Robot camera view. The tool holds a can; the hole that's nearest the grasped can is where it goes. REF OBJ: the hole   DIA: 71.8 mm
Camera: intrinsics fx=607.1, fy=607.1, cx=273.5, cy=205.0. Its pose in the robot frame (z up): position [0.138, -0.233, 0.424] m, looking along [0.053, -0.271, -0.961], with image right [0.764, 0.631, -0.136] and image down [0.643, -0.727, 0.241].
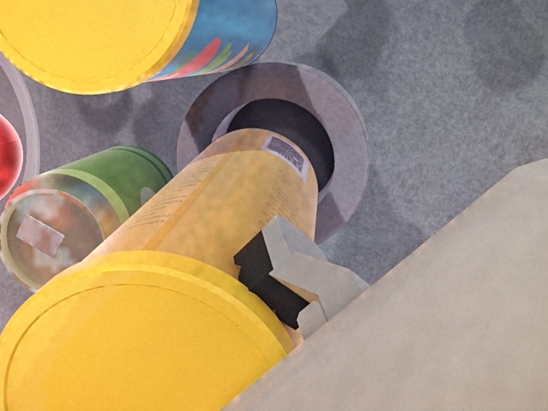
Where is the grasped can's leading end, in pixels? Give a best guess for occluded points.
(254, 190)
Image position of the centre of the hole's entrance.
(270, 162)
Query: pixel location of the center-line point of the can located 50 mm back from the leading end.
(241, 218)
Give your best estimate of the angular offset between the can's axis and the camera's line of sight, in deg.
16 deg
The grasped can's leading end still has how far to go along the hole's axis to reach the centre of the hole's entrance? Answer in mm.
Hard to tell when looking along the axis: roughly 0 to 34 mm. A side view would settle it.
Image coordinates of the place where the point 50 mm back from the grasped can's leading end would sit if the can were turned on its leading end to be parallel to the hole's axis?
(236, 214)
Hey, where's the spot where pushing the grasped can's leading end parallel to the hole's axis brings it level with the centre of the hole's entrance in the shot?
(261, 181)
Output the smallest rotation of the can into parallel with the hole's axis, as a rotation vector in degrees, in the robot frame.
[0, -3, 0]
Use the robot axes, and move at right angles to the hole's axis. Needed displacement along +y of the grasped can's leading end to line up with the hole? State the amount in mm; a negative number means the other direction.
12.0
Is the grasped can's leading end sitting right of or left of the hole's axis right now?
Left
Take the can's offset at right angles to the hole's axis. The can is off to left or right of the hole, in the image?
Left
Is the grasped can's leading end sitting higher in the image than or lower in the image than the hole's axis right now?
Lower
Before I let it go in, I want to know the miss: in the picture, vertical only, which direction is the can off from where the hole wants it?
Down
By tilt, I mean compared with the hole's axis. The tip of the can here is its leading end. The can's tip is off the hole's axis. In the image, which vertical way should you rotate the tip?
Down
